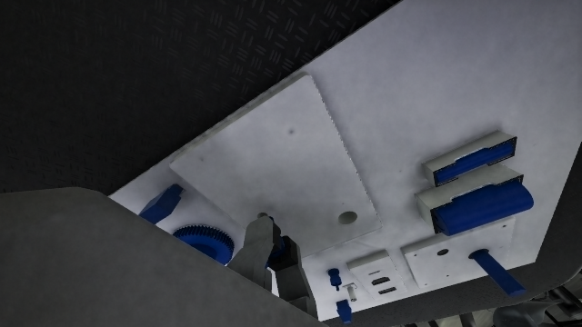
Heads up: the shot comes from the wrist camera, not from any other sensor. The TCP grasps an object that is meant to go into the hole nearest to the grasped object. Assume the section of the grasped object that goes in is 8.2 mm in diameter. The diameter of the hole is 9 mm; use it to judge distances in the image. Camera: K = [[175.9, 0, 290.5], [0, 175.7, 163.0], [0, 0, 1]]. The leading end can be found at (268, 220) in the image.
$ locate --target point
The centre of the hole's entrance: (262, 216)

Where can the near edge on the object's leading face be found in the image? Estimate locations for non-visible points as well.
(268, 216)
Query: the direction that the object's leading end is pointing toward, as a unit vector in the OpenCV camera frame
[-0.27, -0.42, 0.86]
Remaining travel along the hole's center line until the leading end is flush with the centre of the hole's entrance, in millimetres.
6.6 mm
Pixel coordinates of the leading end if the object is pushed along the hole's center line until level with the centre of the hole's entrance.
(268, 213)
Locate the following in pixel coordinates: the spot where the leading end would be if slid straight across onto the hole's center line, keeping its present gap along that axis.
(262, 223)
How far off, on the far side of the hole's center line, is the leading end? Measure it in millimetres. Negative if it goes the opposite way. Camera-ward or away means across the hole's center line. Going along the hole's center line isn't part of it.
-3.4
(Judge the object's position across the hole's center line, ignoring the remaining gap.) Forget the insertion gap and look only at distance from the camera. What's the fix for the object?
Move it away from the camera.
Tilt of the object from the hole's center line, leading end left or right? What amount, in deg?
Can't tell exactly from this view: probably between 18° left and 12° right. I'd look again from closer, or from another side.
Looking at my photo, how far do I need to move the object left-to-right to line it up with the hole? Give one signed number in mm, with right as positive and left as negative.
-4.8 mm
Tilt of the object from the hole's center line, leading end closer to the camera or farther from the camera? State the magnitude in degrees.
Can't tell exactly from this view: probably between 1° closer and 30° farther. A closer look or another angle would help.
